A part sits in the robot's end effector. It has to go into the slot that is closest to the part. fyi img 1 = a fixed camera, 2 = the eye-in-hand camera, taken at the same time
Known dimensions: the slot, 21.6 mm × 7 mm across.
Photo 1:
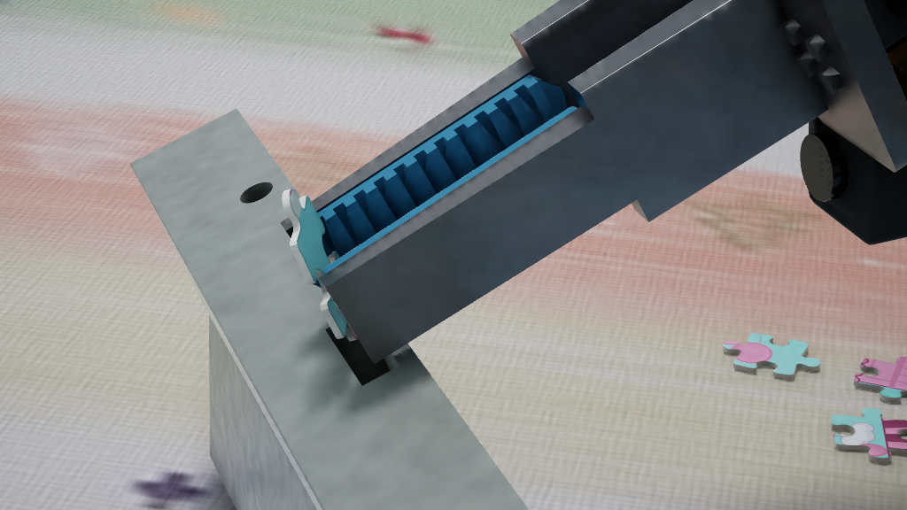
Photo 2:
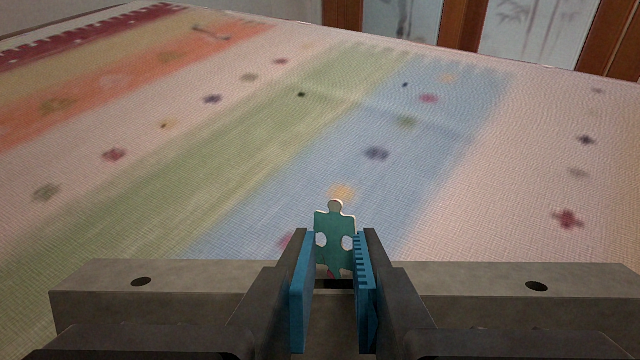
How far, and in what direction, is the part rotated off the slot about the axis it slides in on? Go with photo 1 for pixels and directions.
24 degrees clockwise
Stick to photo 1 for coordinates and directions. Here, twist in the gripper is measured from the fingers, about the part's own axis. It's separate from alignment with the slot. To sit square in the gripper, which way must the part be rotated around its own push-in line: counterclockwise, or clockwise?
It must be rotated counterclockwise, by 24 degrees.
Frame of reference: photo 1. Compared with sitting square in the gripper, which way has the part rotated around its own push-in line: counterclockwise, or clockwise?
It has rotated clockwise, by 24 degrees.
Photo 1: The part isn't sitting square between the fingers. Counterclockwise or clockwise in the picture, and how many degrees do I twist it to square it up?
Counterclockwise, 24°
